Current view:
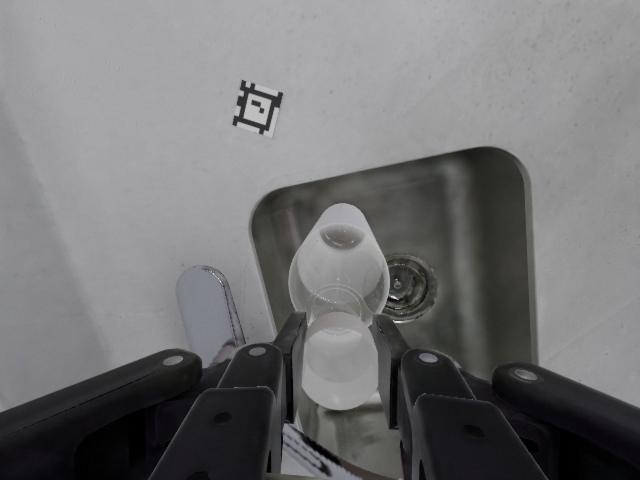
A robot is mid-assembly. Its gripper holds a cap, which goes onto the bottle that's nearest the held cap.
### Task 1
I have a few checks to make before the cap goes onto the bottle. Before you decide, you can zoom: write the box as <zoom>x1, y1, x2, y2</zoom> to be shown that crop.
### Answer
<zoom>240, 210, 430, 400</zoom>
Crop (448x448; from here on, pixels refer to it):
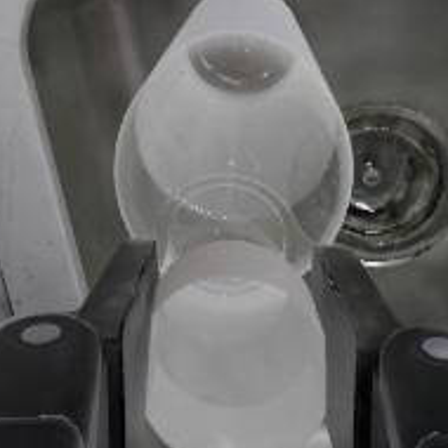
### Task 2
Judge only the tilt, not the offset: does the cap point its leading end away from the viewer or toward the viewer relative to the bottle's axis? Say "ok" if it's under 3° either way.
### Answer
Away
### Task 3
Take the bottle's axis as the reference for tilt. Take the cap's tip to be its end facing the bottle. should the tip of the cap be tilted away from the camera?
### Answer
no
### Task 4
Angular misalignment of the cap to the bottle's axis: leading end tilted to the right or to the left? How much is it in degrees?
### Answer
Left, 1°
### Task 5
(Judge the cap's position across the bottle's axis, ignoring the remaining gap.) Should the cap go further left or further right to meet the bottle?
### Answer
left
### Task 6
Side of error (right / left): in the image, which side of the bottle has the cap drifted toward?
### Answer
Right
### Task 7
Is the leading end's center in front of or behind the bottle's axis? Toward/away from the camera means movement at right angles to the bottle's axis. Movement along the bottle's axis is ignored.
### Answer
In front
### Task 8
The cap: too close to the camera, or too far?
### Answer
Too close
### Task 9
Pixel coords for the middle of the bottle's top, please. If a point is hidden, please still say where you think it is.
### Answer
(225, 246)
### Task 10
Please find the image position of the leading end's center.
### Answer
(231, 324)
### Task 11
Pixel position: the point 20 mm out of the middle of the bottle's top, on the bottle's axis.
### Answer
(222, 297)
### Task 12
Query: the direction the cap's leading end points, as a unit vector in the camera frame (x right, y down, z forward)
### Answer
[0.07, -0.03, 1.00]
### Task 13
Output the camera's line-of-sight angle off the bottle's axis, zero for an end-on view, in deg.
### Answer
29°
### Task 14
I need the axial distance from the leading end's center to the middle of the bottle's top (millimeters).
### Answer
32.6 mm
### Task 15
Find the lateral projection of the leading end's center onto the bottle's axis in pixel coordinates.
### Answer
(219, 338)
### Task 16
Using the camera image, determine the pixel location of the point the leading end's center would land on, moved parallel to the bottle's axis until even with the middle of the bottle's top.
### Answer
(235, 234)
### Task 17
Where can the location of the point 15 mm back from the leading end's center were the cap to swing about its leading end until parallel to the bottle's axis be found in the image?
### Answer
(229, 385)
